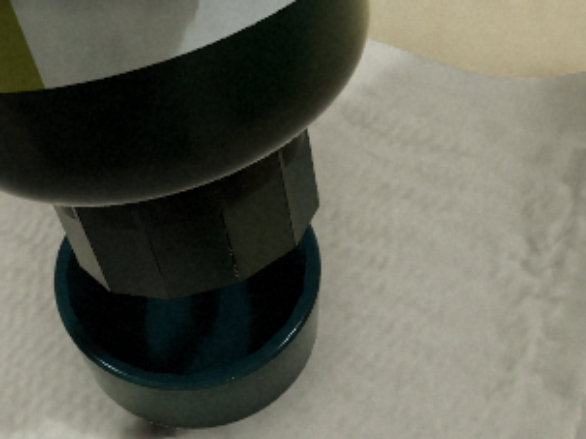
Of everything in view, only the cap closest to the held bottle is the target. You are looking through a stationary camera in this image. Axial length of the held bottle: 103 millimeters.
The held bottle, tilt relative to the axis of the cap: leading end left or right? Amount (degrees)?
4° right
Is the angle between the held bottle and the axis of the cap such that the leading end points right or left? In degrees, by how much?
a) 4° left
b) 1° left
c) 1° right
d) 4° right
d
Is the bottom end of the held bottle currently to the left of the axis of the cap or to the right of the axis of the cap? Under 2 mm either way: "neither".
right
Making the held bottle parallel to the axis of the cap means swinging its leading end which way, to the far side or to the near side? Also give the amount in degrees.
21° to the far side
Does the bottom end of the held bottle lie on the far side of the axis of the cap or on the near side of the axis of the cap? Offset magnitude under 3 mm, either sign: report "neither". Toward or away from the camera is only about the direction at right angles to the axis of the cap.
neither
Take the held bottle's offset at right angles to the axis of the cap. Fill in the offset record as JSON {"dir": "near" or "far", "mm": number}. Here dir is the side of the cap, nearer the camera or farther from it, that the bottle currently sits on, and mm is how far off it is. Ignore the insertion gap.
{"dir": "far", "mm": 1.1}
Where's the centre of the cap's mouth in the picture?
(185, 266)
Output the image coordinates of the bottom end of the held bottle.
(196, 217)
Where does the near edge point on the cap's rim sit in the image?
(209, 373)
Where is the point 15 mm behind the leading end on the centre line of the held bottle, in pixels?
(163, 109)
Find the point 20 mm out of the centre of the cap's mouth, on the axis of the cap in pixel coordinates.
(162, 171)
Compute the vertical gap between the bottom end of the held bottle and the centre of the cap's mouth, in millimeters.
8.8
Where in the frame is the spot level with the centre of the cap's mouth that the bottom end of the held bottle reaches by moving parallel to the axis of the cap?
(203, 255)
